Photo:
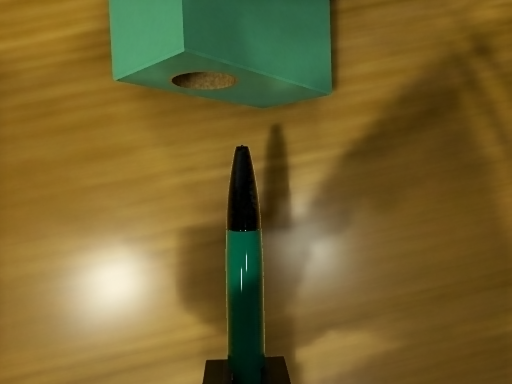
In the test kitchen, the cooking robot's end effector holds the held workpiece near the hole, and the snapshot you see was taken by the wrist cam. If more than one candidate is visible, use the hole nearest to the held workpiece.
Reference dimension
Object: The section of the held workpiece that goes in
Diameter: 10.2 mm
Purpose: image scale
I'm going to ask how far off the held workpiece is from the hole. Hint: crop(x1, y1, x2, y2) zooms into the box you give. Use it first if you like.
crop(50, 30, 350, 330)
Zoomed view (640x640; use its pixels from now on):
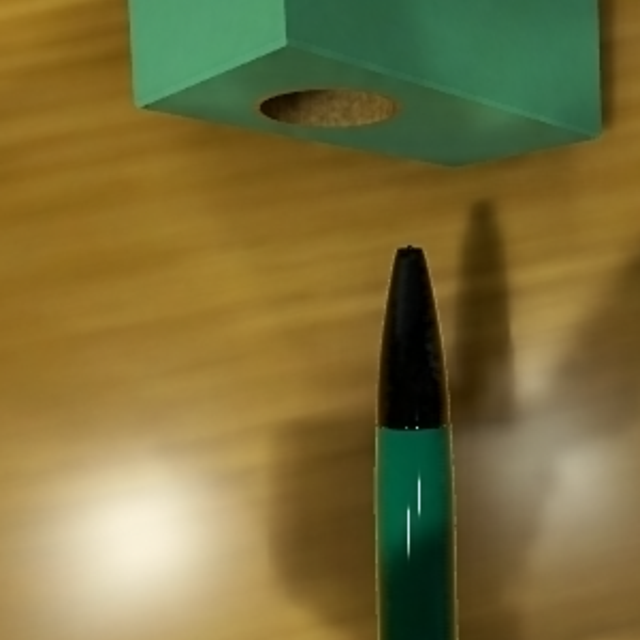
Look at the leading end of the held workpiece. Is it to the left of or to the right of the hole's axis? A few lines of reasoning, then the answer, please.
Leading end at (409, 245), hole at (328, 109)
Gap along the axis ≈ 15.9 mm
Pushed straight in, it lands at (405, 117)
Its miss has a component of 75.8 px right
Scale that way ≈ 8.26 px/mm
Offset = 75.8 / 8.26 = 9.2 mm
Answer: Right
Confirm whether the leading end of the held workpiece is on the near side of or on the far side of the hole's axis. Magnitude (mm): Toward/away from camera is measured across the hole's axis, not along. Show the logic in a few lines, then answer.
Leading end at (409, 245), hole at (328, 109)
Gap along the axis ≈ 15.9 mm
Pushed straight in, it lands at (405, 117)
Its miss has a component of 8.8 px to the far side
Scale that way ≈ 2.19 px/mm
Offset = 8.8 / 2.19 = 4.0 mm
Answer: 4.0 mm to the far side
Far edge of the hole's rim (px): (332, 126)
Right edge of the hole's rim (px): (396, 109)
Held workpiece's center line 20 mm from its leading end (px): (412, 404)
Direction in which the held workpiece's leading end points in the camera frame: [-0.02, -1.00, -0.05]
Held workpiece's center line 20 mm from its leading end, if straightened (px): (415, 404)
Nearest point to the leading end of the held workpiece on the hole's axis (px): (334, 244)
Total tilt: 1°
